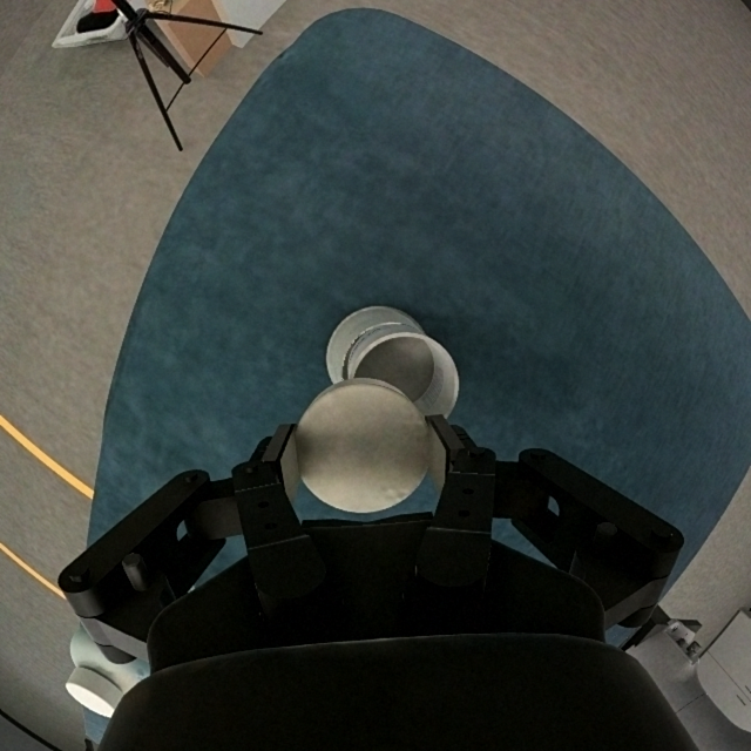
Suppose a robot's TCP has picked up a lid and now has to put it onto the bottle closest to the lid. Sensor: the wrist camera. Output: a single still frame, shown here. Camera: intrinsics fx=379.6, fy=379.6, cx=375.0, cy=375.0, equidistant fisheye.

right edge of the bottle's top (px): (457, 373)
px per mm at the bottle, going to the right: 2.3
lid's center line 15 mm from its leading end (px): (362, 449)
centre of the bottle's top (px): (404, 388)
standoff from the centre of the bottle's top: 2.7 mm
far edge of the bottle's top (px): (417, 438)
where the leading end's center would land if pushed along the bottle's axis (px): (361, 435)
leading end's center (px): (361, 437)

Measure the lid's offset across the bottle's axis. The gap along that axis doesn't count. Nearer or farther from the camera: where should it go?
nearer

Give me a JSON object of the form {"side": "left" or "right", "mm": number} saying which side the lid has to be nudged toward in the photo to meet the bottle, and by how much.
{"side": "right", "mm": 23.7}

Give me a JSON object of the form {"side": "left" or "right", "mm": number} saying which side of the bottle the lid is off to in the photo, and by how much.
{"side": "left", "mm": 23.7}
